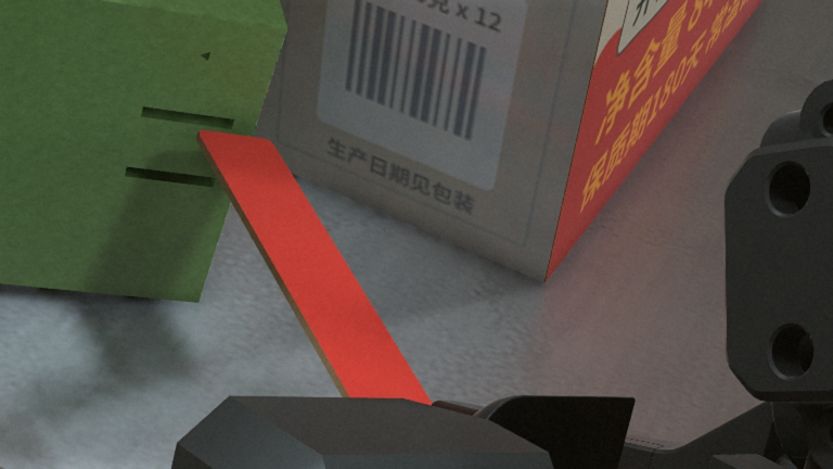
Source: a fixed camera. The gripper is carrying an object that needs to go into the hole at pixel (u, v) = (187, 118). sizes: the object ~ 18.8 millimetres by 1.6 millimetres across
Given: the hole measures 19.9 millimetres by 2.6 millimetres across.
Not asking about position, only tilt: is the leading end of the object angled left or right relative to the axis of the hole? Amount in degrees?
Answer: Left, 13°
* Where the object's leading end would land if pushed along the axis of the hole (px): (227,115)
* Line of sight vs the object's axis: 47°
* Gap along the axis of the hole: 8 mm
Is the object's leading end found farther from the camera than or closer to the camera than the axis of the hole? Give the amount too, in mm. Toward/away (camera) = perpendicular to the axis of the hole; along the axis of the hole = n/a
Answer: Farther, 1 mm
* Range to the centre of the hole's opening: 35.5 cm
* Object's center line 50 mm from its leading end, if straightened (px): (268,295)
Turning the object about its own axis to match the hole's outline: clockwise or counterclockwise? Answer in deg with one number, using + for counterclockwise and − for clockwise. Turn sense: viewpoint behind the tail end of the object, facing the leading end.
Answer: 11
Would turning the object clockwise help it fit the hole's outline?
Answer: No.
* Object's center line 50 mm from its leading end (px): (330,302)
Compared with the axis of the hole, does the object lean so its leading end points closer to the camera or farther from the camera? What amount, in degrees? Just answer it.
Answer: Closer, 8°
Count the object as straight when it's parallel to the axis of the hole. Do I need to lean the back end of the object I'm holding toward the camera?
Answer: Yes.
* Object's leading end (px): (232,137)
